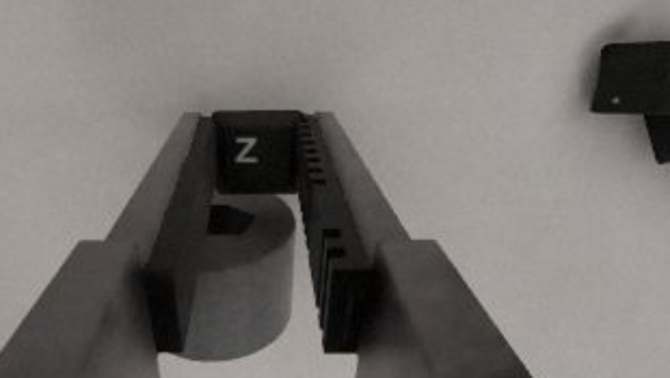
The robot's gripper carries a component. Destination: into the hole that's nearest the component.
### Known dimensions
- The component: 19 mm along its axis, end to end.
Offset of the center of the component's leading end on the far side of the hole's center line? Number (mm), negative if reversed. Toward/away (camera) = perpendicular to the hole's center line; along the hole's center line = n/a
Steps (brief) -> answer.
Leading end at [258, 197], hole at [211, 219]
Gap along the axis ≈ 3.0 mm
Pushed straight in, it lands at [258, 209]
Its miss has a component of 8.1 px further from the camera
Scale that way ≈ 2.32 px/mm
Offset = 8.1 / 2.32 = 3.5 mm
Answer: 3.5
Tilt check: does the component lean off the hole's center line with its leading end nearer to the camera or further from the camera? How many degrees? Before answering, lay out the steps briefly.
If it were straight, the component would be seen about 62° from end-on
It's seen about 62° from end-on
Its rear end leans 62 - 62 = 0°
Answer: 0°
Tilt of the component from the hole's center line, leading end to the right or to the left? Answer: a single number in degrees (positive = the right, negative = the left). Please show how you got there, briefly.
Leading end at [258, 197]
10 mm back along its center line: [258, 153]
If it were straight, that would be at [258, 153]
The difference has a component of 0.1 px to the left
At about 4.9 px/mm, that's 0.1 / 4.9 = 0.0 mm
Its rear end leans asin(0.0 / 10) = 0° that way
Answer: 0
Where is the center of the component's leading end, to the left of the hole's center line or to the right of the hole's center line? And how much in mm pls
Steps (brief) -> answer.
Leading end at [258, 197], hole at [211, 219]
Gap along the axis ≈ 3.0 mm
Pushed straight in, it lands at [258, 209]
Its miss has a component of 47.1 px to the right
Scale that way ≈ 4.64 px/mm
Offset = 47.1 / 4.64 = 10.2 mm
Answer: Right, 10.2 mm
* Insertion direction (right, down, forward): [0.01, 0.84, 0.54]
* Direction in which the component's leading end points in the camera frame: [0.01, 0.84, 0.54]
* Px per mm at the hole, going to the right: 4.7
